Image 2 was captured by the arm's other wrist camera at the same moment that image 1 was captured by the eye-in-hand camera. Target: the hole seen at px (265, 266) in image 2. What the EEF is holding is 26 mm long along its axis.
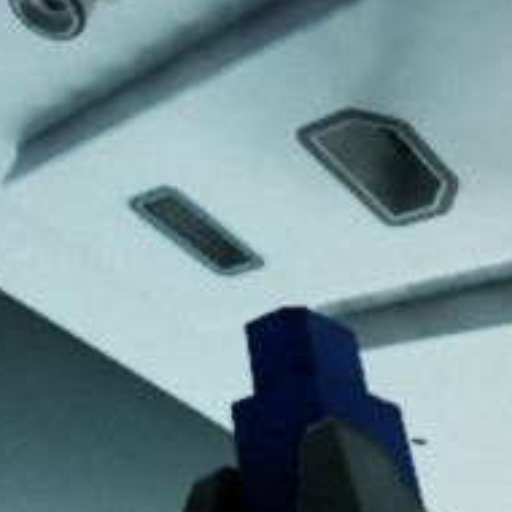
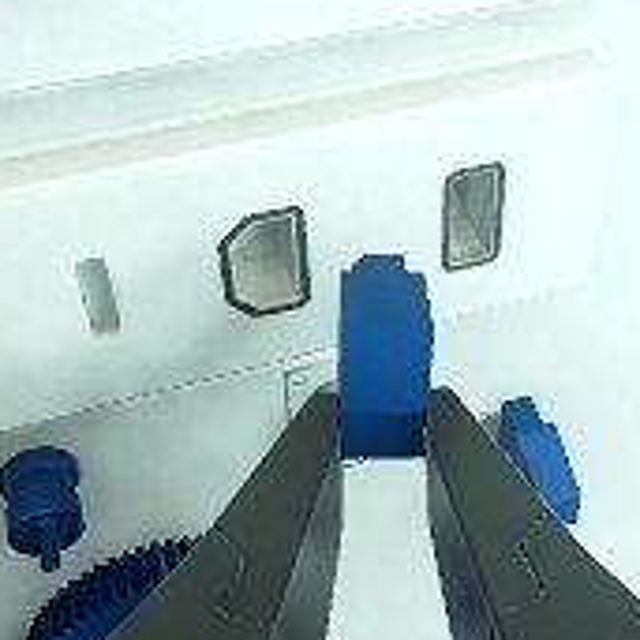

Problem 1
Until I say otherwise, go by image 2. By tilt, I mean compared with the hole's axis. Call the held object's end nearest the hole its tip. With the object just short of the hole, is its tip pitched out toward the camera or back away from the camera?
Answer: Back away from the camera
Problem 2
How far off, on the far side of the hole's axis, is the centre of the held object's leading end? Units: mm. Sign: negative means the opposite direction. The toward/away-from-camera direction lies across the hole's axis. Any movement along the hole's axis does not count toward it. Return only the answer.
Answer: -2.1
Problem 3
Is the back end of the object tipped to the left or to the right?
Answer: left
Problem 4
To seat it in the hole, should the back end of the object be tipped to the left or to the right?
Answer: right
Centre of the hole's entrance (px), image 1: [385, 169]
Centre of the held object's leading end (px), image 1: [305, 330]
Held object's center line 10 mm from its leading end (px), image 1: [319, 403]
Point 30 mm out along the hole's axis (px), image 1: [347, 375]
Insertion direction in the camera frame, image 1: [0.22, -0.78, 0.58]
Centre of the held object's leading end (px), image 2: [376, 301]
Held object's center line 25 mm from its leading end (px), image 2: [384, 390]
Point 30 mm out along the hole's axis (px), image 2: [313, 396]
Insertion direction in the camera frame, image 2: [-0.34, -0.63, 0.70]
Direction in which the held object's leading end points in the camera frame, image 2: [-0.10, -0.43, 0.90]
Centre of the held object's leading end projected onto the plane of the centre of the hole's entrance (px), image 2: [341, 225]
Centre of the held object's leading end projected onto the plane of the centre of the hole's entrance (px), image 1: [331, 216]
